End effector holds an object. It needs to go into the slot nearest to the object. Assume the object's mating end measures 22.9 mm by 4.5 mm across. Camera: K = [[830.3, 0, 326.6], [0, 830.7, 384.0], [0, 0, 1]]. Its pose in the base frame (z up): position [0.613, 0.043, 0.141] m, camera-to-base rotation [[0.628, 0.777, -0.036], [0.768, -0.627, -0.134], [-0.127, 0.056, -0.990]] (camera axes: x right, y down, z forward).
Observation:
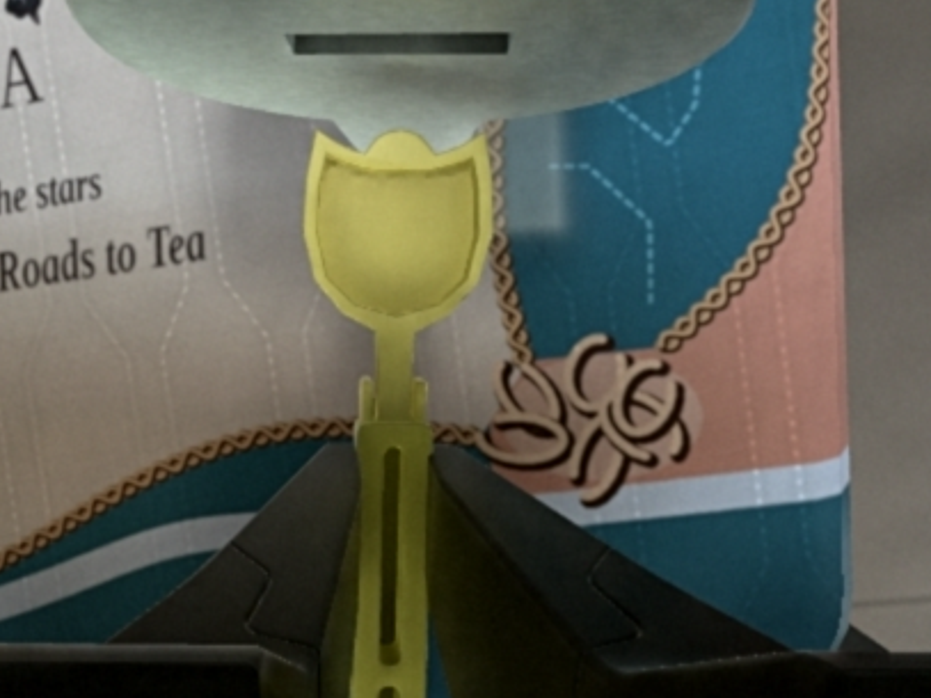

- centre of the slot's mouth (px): [398, 44]
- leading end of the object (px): [398, 132]
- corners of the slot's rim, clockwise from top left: [283, 33], [514, 32], [508, 54], [293, 54]
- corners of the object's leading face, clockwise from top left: [313, 127], [487, 130], [479, 136], [313, 133]
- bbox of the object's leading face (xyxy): [313, 127, 487, 136]
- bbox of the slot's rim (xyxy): [283, 32, 514, 54]
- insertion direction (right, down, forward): [0.04, -1.00, -0.06]
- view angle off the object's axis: 81 degrees
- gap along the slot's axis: 8.8 mm
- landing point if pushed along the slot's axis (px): [401, 58]
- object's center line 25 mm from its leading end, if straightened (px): [389, 339]
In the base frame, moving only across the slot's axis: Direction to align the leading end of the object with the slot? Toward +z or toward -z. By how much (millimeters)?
4.7 mm +z
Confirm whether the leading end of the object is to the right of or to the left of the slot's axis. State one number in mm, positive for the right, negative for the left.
0.5
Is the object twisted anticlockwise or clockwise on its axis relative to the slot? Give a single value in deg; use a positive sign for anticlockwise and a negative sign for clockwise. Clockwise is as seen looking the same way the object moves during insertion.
-8
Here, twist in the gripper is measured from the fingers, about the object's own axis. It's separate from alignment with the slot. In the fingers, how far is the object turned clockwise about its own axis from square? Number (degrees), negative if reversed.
1
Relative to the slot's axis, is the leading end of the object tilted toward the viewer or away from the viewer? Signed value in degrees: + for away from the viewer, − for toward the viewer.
-4
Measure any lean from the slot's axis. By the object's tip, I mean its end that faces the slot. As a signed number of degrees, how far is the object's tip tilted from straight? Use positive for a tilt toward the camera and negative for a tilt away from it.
+4°
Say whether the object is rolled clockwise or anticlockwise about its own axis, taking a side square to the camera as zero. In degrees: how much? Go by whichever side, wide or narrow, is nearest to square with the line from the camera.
6 degrees clockwise
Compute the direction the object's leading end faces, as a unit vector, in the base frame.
[-0.76, 0.65, 0.07]
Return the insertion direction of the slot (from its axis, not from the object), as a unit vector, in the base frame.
[-0.75, 0.66, 0.00]
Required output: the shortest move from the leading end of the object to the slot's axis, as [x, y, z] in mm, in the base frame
[-0.2, -0.2, 4.7]
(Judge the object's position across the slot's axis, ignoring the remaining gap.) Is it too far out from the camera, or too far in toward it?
Too far out from the camera, 4.7 mm.
